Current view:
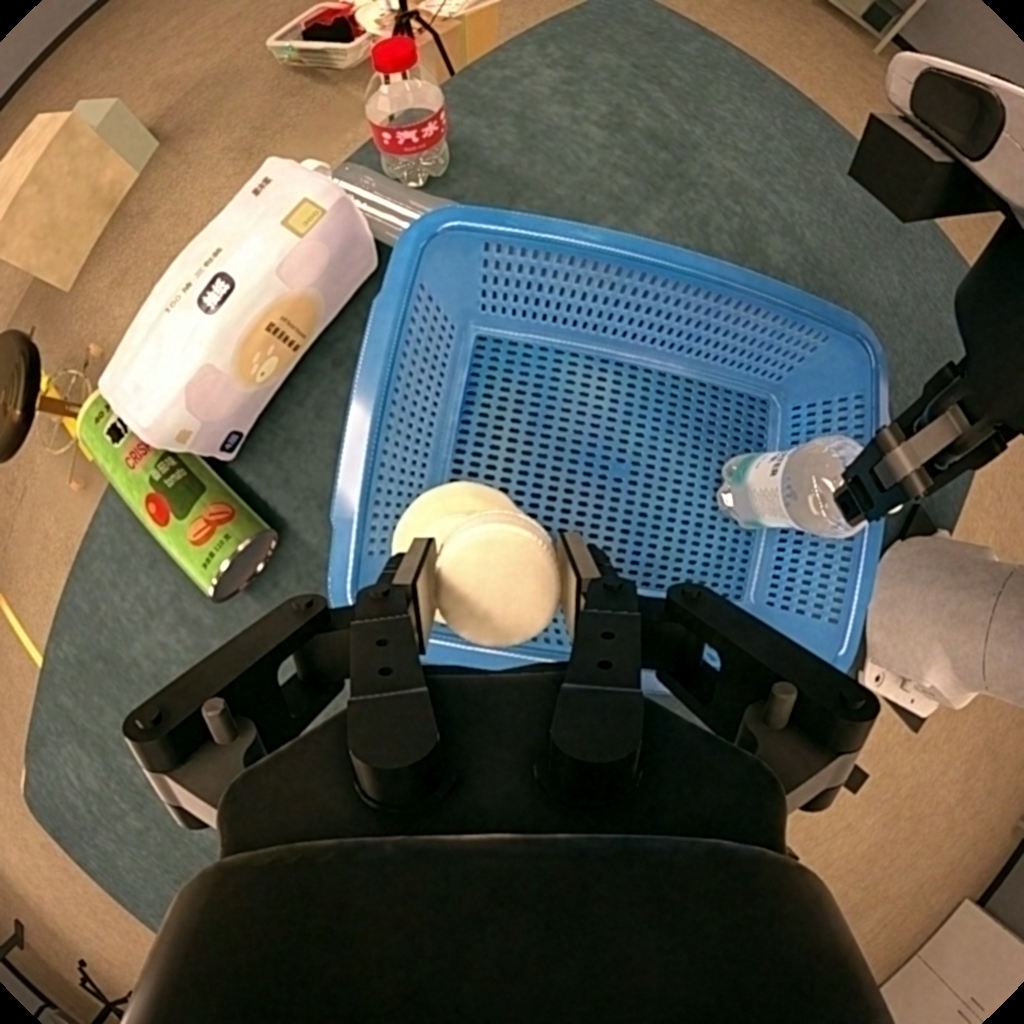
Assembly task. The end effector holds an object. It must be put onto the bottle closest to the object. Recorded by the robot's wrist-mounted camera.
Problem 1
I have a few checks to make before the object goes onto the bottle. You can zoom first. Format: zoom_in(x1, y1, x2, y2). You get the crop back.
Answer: zoom_in(370, 400, 690, 720)
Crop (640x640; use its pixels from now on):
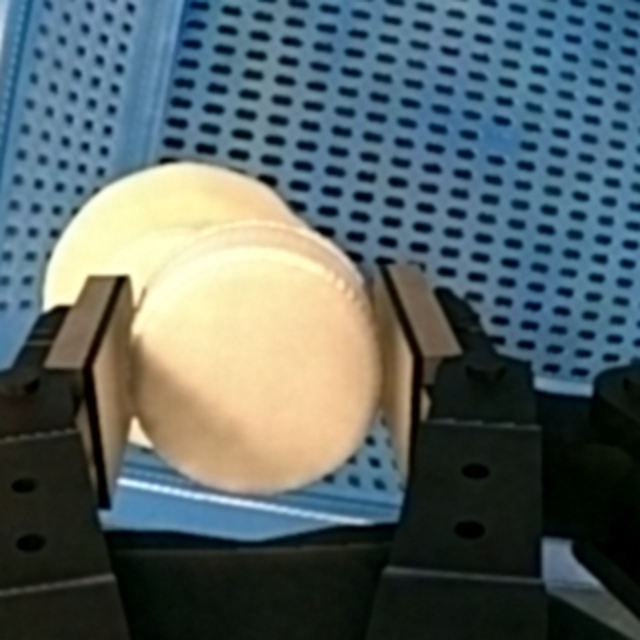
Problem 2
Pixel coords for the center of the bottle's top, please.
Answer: (178, 328)
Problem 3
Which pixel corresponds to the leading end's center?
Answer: (255, 335)
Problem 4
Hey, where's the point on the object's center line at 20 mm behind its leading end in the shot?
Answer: (255, 379)
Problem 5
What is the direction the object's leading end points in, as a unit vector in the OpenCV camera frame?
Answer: [-0.03, -0.20, 0.98]
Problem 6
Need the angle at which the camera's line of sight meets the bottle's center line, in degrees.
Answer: 8.2°
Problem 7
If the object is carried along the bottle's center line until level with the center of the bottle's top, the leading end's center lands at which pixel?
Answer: (253, 321)
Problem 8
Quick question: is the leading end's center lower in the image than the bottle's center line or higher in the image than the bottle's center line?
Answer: Higher
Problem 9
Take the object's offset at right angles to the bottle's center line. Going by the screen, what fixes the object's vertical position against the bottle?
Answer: Bring it lower
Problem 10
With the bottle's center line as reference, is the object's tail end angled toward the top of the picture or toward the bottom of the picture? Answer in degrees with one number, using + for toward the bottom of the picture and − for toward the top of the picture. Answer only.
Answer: +10.9
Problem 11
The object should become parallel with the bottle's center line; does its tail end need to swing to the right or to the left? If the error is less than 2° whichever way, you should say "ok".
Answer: ok
